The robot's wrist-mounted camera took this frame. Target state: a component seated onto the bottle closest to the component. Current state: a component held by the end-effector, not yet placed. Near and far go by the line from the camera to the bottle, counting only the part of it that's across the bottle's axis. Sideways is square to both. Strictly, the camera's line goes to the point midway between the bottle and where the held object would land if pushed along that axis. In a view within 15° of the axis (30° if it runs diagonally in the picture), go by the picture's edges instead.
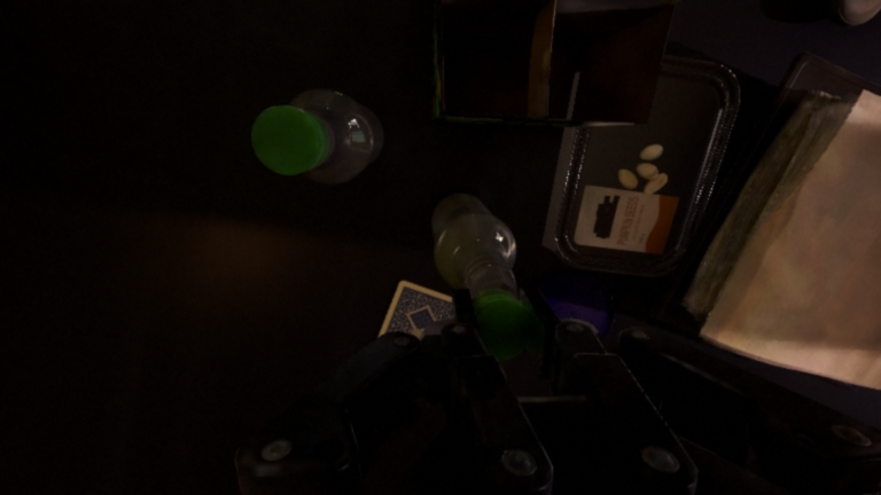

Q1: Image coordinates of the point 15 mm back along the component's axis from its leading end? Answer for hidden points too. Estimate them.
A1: [500, 328]
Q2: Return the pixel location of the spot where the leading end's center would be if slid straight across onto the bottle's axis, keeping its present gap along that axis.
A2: [499, 304]
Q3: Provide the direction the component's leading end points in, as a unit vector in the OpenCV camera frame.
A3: [-0.03, -0.15, 0.99]
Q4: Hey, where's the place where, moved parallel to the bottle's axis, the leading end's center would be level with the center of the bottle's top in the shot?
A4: [491, 311]
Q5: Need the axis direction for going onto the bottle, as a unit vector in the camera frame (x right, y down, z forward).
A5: [-0.06, -0.29, 0.96]
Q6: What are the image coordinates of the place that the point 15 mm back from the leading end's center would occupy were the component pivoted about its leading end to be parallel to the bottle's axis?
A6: [501, 333]
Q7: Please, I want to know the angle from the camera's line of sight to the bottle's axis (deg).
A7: 27.0°
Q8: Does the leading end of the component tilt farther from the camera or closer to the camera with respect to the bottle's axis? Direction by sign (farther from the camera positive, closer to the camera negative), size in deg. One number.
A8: 8.0
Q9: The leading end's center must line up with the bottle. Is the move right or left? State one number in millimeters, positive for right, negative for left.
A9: 4.2
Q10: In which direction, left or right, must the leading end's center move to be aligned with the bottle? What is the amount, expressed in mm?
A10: right, 4.2 mm
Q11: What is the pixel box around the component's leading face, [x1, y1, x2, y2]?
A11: [465, 288, 522, 343]
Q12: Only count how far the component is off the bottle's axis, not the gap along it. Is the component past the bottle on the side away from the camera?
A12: Yes
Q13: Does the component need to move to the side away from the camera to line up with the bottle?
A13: No
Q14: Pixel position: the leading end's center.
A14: [493, 316]
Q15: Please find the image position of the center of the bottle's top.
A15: [497, 299]
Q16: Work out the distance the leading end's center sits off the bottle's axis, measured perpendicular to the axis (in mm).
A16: 6.0 mm
